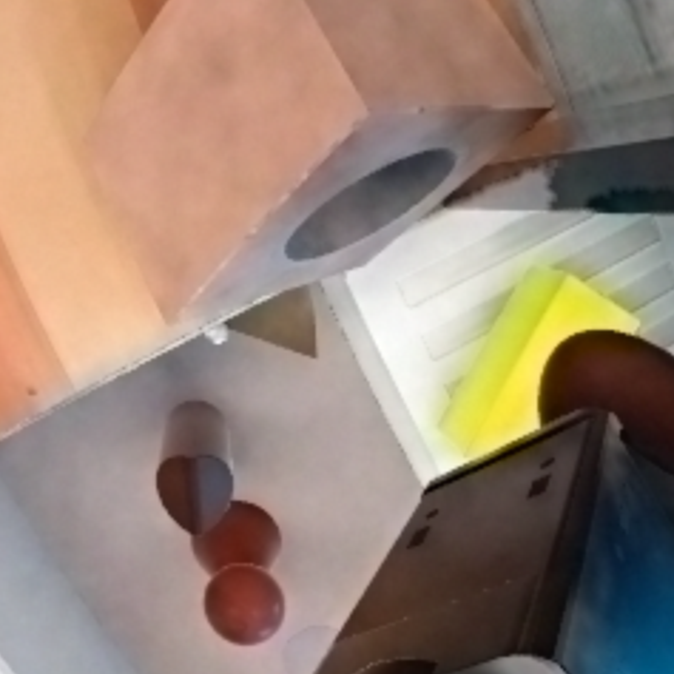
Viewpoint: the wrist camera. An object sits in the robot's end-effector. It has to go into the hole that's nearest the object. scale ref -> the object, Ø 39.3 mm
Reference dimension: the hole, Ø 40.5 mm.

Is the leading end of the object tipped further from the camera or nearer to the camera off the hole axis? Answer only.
nearer

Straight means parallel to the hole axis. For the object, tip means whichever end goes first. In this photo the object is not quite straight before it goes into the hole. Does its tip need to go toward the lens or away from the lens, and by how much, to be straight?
Away from the lens, 10°
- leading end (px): [563, 340]
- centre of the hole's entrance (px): [371, 206]
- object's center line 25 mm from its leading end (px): [635, 437]

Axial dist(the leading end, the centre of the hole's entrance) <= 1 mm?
no
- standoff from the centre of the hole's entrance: 43.5 mm
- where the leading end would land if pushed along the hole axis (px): [449, 157]
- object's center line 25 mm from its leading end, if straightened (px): [631, 446]
